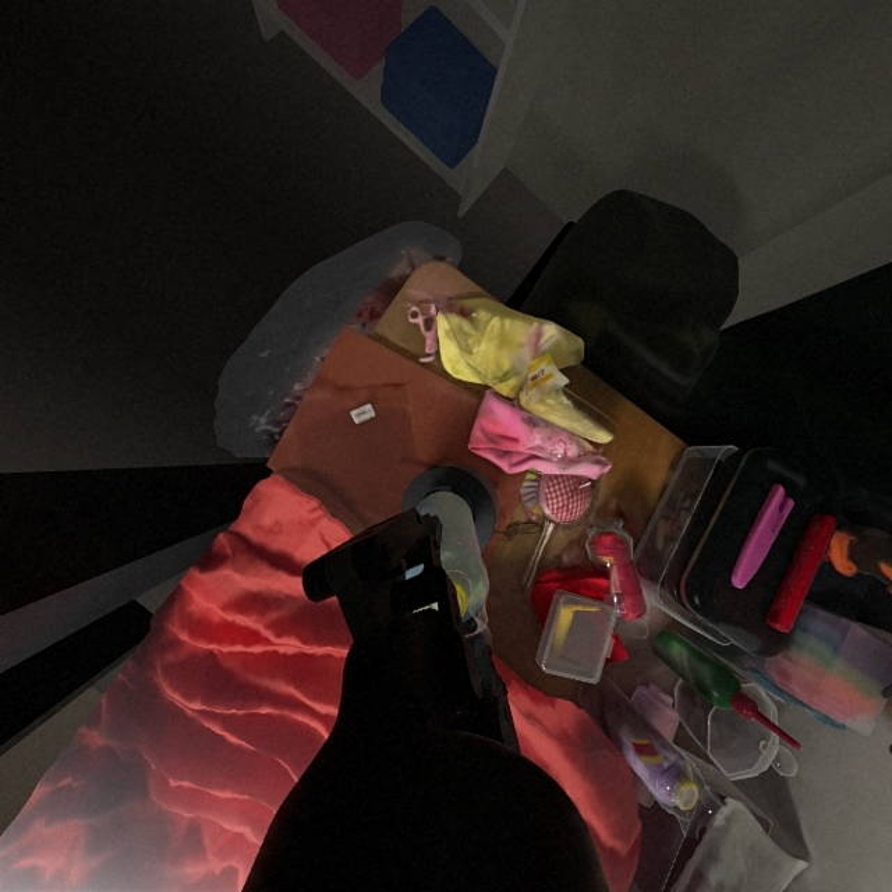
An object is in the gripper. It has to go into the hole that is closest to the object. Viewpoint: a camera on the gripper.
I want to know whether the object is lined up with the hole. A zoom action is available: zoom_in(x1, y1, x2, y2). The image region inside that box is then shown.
zoom_in(340, 440, 490, 590)
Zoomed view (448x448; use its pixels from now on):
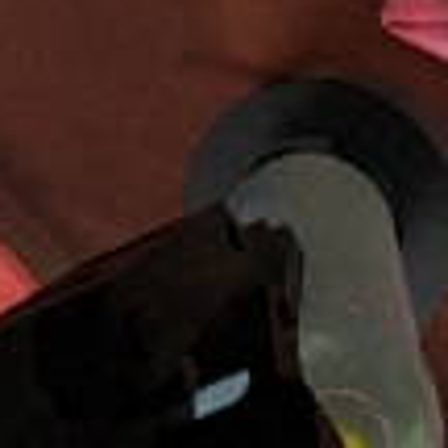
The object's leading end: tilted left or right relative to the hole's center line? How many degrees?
left, 16°
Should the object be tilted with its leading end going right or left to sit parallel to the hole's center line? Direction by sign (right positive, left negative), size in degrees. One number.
16
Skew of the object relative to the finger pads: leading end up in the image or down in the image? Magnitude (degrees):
down, 1°
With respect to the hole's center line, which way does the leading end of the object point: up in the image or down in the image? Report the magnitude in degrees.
up, 6°
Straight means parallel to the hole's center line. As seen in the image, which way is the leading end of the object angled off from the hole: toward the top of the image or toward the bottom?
top
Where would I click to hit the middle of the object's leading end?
(307, 231)
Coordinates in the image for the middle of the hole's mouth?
(315, 224)
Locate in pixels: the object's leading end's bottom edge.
(308, 309)
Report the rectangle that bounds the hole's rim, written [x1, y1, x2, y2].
[233, 136, 402, 312]
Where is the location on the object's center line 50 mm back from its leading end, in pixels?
(307, 305)
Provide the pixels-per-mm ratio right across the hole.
2.9
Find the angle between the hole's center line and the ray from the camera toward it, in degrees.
22°
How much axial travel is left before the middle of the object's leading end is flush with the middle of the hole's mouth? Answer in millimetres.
Can't tell exactly at this size: probably 0 to 18 mm. A closer look would help.
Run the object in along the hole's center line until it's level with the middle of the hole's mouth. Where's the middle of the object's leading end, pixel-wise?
(315, 224)
